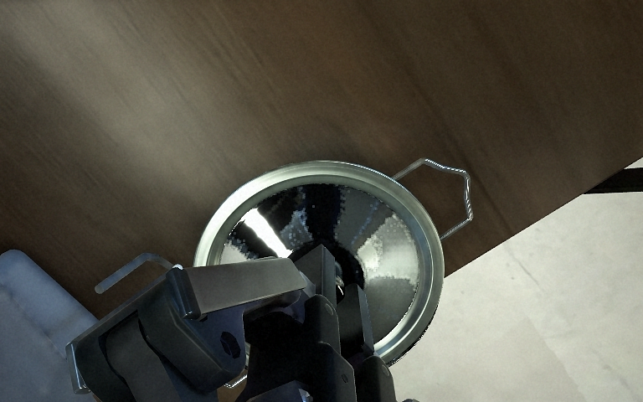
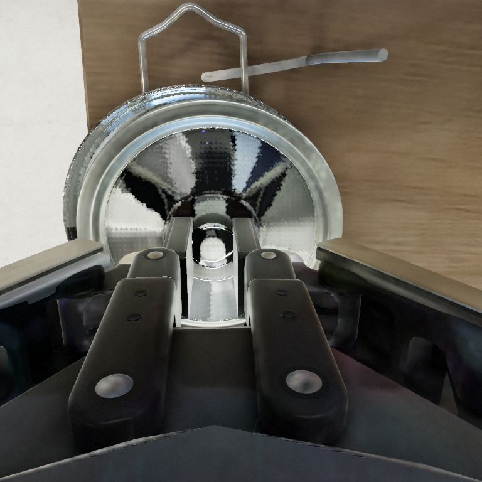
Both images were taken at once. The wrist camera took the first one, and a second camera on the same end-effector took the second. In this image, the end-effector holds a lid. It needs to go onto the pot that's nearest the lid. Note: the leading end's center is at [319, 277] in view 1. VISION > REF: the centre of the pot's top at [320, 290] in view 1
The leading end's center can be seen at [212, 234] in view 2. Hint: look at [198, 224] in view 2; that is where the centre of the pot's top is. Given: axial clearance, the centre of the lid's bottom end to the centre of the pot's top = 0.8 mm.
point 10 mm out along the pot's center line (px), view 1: [321, 304]
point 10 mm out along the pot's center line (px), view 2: [197, 234]
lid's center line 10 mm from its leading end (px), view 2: [212, 245]
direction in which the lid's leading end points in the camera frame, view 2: [-0.06, -0.42, 0.90]
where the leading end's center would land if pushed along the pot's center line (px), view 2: [212, 233]
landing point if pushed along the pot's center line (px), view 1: [319, 276]
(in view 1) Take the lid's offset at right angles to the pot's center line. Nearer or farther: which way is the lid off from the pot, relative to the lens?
Nearer
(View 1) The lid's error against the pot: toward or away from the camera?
Toward
